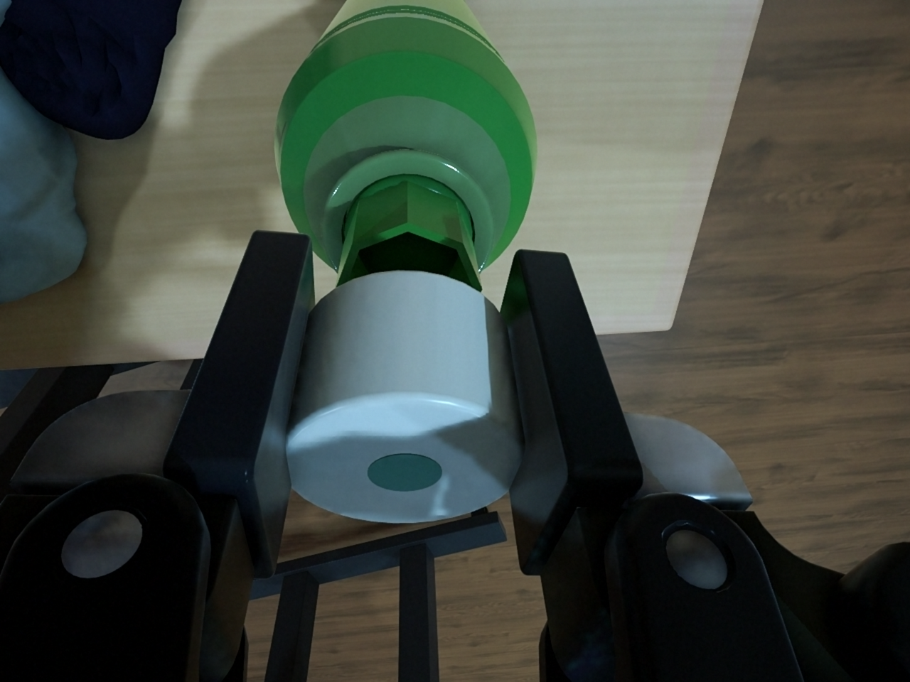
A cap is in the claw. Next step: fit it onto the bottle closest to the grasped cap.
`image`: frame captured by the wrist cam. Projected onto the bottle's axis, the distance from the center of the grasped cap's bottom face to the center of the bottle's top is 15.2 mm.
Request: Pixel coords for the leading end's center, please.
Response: (407, 346)
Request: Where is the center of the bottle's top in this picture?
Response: (409, 290)
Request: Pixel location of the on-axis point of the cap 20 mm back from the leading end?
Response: (405, 468)
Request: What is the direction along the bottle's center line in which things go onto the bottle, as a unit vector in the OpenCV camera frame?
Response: [-0.07, -0.62, 0.78]
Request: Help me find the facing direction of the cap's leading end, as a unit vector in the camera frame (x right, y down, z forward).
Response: [-0.05, -0.74, 0.67]
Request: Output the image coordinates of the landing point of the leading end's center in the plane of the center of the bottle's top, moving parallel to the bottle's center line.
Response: (407, 289)
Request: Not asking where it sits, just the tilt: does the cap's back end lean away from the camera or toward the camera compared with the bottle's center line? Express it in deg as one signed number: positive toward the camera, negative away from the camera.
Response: -9
